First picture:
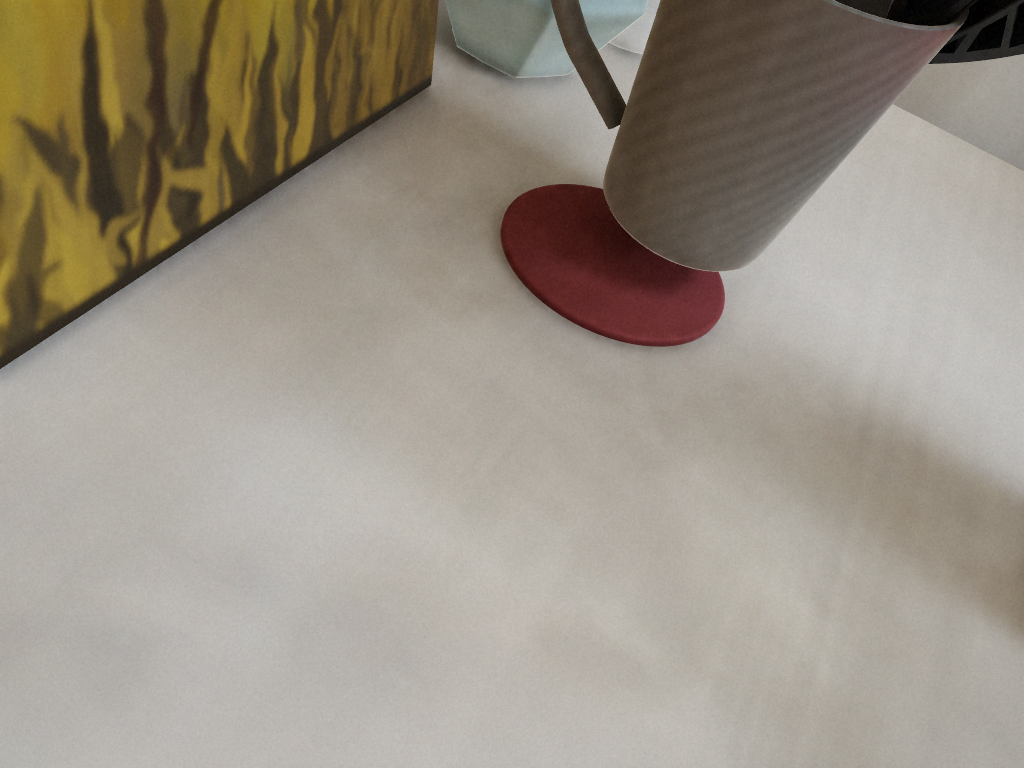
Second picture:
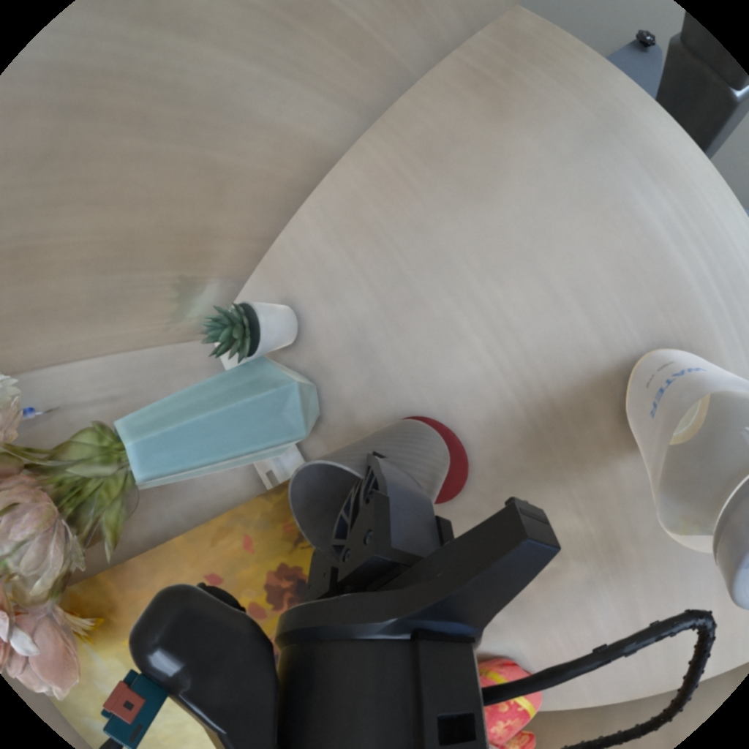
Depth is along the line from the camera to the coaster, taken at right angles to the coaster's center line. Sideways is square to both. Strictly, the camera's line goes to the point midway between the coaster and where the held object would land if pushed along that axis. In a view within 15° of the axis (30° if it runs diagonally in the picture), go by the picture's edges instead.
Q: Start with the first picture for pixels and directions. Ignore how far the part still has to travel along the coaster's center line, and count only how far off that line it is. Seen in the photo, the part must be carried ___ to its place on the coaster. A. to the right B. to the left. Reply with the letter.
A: B
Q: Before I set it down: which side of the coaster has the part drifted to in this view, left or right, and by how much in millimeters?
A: Right, 15 millimeters
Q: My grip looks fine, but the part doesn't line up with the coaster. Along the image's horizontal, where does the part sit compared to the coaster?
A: To the right of it.
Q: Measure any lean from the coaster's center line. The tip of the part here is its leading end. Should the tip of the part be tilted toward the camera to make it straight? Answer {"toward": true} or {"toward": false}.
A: {"toward": true}
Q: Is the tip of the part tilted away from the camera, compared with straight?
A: Yes
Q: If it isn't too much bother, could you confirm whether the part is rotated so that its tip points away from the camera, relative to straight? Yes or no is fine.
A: Yes
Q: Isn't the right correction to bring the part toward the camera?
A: Yes
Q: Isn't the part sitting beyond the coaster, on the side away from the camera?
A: Yes
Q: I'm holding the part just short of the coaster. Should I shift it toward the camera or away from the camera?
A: I should shift it toward the camera.
